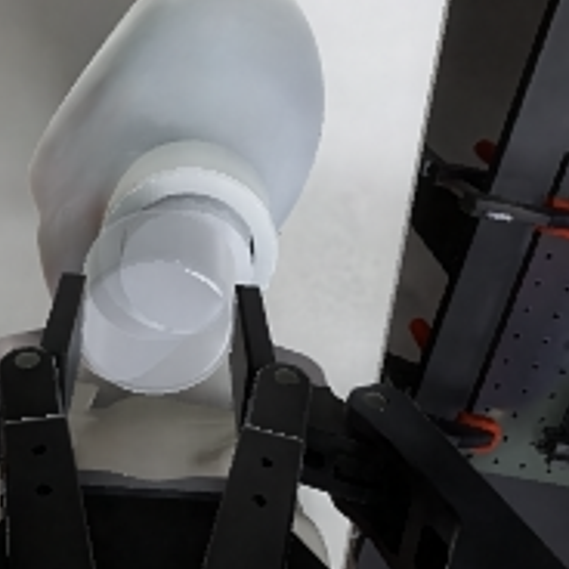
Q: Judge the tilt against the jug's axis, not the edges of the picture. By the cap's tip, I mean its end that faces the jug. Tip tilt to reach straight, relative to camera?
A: 4° away from the camera.

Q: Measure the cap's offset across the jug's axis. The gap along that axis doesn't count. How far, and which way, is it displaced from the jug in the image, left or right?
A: 7.8 mm left

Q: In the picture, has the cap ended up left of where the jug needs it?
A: Yes
